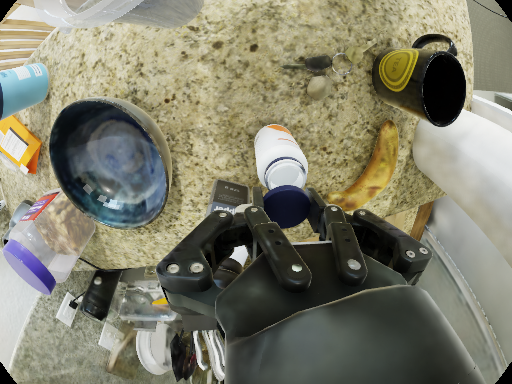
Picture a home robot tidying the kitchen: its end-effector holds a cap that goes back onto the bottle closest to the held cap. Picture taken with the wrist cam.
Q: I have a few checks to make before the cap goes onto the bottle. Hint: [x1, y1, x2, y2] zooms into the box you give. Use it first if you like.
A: [230, 140, 340, 250]
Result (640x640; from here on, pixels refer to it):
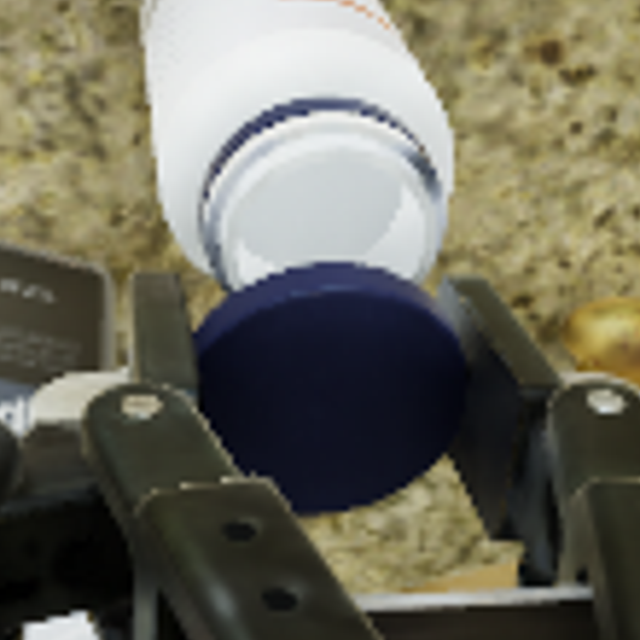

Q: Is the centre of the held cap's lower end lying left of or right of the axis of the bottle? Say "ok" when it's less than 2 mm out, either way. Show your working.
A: Leading end at (319, 382), bottle at (331, 245)
Gap along the axis ≈ 28.4 mm
Pushed straight on, it lands at (290, 268)
Its miss has a component of 46.3 px left
Scale that way ≈ 6.6 px/mm
Offset = 46.3 / 6.6 = 7.0 mm
So: left

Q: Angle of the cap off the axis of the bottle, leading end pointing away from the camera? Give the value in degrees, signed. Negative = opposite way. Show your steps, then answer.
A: If it were straight, the cap would be seen about 39° from end-on
It's seen about 40° from end-on
Its rear end leans 40 - 39 = 1° away from the camera, so its leading end points towards the camera
So: -1
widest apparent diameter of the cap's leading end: 289 px
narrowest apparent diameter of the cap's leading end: 223 px
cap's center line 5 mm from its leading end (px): (325, 406)
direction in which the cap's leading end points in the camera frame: [-0.04, -0.57, 0.82]
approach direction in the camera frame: [-0.04, -0.55, 0.83]
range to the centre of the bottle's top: 18.6 cm
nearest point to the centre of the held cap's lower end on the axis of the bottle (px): (367, 356)
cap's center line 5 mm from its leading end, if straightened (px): (325, 405)
